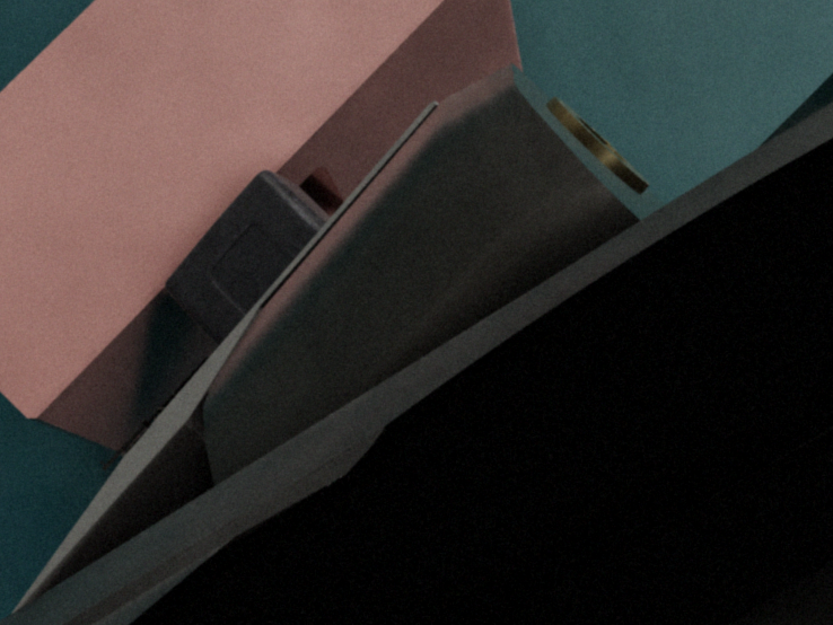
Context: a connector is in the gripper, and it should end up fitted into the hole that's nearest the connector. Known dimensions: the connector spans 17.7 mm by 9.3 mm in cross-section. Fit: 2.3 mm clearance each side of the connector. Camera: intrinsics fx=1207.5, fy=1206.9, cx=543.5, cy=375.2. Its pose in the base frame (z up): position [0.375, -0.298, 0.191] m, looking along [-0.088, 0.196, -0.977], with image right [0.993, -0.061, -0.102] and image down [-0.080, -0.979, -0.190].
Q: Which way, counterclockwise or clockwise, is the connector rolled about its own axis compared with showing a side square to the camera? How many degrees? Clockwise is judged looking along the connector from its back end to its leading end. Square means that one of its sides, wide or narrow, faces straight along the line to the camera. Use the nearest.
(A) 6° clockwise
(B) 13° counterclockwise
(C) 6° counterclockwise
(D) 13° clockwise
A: B
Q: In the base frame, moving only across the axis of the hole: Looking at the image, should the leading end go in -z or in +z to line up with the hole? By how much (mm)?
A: -z, 14 mm
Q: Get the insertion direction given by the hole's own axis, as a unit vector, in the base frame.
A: [-0.70, 0.71, 0.00]
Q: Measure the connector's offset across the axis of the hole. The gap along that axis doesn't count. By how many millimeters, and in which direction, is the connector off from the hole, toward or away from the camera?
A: 14 mm toward the camera
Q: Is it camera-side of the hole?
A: Yes.
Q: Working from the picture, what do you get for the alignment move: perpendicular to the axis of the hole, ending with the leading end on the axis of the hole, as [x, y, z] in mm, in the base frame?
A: [1.3, 1.3, -14.1]
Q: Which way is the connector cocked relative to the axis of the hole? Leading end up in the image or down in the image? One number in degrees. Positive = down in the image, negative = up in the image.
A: -3
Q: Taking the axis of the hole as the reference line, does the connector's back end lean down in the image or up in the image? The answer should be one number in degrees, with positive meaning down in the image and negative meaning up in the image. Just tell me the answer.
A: 3
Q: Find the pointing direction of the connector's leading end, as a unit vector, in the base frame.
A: [-0.66, 0.75, 0.00]
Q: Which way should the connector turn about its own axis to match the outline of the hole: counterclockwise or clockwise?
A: clockwise
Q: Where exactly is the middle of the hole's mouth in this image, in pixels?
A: (273, 249)
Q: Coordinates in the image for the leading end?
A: (229, 232)
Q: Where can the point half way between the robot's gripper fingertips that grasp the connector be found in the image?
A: (462, 441)
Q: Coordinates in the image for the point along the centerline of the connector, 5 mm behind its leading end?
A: (259, 262)
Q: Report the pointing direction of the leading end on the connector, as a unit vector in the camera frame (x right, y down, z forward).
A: [-0.70, -0.68, 0.21]
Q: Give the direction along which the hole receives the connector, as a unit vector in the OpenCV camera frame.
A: [-0.74, -0.64, 0.20]
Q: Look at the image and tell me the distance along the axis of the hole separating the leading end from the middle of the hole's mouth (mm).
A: 1 mm
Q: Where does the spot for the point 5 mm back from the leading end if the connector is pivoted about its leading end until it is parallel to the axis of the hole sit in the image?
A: (261, 260)
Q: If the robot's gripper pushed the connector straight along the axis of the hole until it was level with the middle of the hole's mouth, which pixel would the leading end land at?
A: (220, 224)
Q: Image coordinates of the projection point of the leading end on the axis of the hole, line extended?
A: (281, 256)
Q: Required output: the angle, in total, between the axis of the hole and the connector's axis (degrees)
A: 3°
